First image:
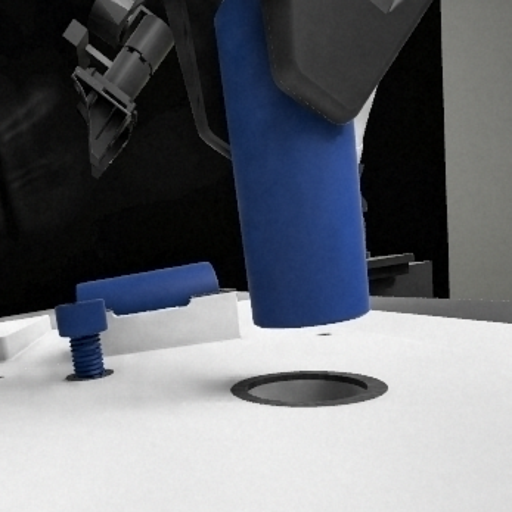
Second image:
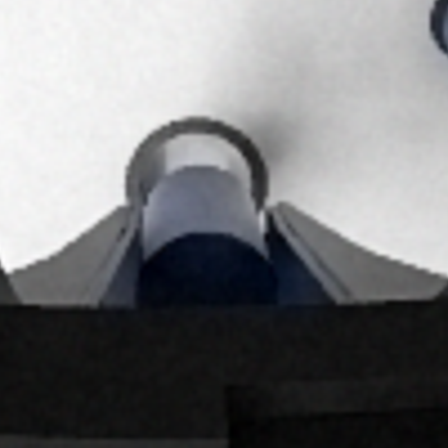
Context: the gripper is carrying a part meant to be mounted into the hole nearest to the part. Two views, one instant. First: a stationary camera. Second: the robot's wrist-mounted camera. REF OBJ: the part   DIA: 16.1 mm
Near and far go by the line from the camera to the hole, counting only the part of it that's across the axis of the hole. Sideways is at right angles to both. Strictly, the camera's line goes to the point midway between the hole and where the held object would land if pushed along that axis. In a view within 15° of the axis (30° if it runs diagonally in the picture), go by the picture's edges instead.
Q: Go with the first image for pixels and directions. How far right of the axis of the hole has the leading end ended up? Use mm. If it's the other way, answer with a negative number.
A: 1.6
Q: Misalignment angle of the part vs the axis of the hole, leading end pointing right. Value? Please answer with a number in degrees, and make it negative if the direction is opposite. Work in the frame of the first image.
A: 1
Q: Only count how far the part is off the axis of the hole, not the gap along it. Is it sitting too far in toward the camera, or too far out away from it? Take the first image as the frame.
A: Too far out away from it
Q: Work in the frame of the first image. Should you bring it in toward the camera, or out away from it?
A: In toward the camera
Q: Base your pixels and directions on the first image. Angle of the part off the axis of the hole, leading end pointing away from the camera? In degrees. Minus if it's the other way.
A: 1
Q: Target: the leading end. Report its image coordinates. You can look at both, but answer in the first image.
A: (308, 319)
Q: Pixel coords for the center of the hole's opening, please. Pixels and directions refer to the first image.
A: (302, 386)
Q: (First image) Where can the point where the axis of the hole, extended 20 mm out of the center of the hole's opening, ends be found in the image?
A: (292, 266)
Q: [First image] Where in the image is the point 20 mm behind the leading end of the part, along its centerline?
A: (294, 195)
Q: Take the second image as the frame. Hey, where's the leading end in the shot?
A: (199, 217)
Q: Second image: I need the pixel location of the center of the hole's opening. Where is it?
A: (196, 186)
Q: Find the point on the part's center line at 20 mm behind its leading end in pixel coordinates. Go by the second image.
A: (202, 245)
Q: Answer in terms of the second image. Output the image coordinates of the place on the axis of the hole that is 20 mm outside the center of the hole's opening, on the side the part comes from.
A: (198, 215)
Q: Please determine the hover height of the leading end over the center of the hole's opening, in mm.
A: 11.0
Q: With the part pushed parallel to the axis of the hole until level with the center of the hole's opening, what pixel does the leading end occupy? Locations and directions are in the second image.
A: (198, 201)
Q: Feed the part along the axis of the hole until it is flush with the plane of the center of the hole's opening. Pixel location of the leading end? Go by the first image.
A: (313, 383)
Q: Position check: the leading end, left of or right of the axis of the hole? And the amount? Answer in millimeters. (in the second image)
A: 0.4 mm right
